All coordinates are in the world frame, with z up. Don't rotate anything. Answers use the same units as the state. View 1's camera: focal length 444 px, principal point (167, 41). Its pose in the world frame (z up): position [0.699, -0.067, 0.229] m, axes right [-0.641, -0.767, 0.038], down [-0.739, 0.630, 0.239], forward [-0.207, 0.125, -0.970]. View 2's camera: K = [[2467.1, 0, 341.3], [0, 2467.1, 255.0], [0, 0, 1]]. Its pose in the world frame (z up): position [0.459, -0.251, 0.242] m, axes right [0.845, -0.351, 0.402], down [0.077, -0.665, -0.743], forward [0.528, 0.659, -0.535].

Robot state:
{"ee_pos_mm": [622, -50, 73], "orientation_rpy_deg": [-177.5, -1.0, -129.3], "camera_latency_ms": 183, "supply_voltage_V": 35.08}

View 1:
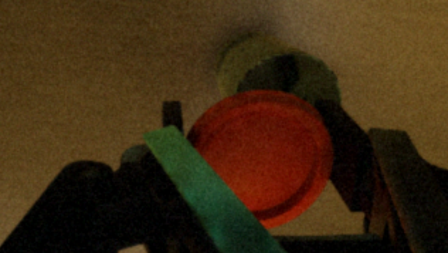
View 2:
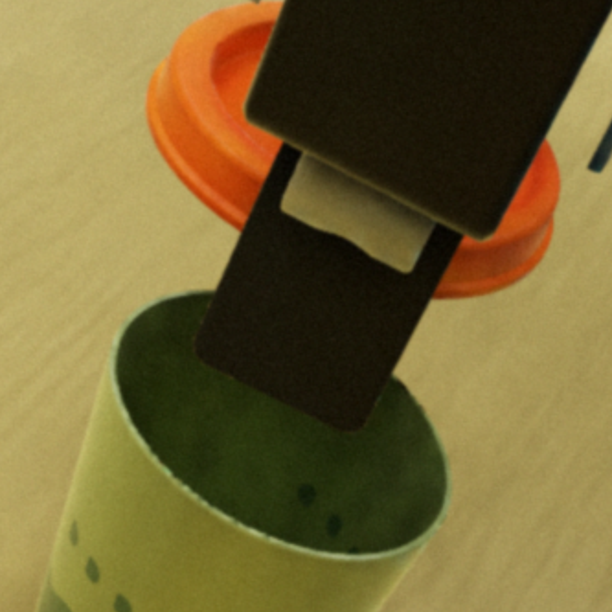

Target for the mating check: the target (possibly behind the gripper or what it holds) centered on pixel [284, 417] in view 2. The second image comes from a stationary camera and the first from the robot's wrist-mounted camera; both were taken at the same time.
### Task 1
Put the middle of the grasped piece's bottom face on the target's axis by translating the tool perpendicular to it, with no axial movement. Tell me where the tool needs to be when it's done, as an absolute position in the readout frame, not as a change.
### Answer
[617, -69, 73]
